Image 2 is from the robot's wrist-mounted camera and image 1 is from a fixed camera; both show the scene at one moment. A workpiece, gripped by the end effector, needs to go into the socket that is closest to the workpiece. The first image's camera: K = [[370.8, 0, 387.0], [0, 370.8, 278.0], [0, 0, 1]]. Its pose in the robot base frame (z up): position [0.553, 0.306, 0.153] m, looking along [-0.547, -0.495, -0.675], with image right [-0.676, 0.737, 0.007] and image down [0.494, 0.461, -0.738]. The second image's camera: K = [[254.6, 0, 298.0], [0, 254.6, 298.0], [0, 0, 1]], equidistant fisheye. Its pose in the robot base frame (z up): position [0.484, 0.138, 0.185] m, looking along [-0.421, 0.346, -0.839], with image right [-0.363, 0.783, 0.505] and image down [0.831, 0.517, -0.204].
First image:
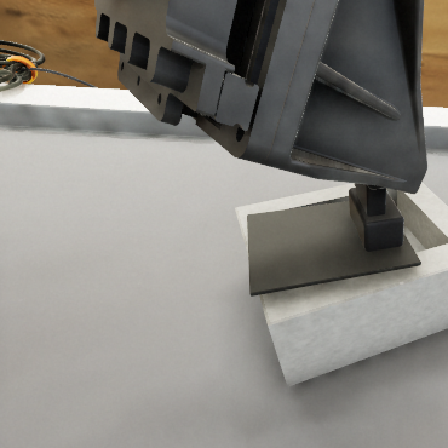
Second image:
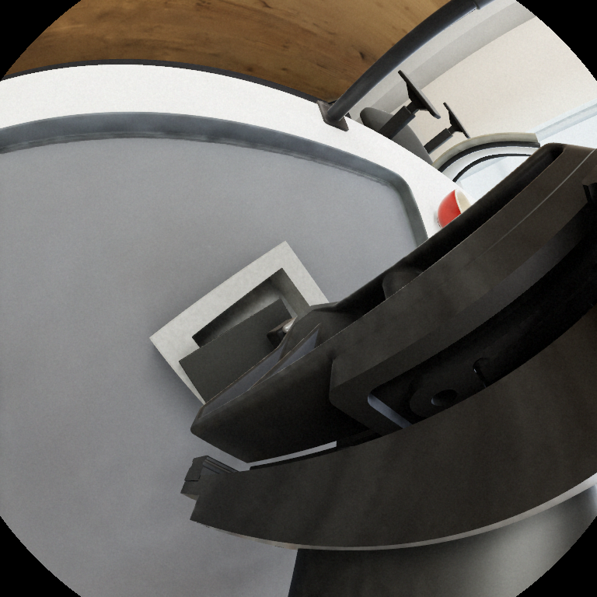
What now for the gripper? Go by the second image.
Turn the workpiece 8° anticlockwise, as seen from its rear end. Shift the workpiece 19.1 mm toward the top of the picture and 8.7 mm away from the viewer. Then guide it straight in.
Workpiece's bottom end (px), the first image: (327, 239)
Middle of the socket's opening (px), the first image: (359, 226)
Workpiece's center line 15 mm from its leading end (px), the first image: (324, 212)
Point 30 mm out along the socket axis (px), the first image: (356, 171)
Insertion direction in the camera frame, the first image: [-0.01, 0.74, 0.68]
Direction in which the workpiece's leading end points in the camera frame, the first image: [-0.02, 0.75, 0.66]
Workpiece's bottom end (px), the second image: (260, 372)
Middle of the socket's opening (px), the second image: (271, 339)
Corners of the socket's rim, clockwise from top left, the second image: (191, 336), (282, 267), (334, 340), (261, 418)
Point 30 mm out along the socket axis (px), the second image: (296, 336)
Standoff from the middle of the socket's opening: 3.2 mm
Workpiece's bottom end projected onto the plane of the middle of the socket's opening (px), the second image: (258, 372)
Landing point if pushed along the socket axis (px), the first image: (328, 245)
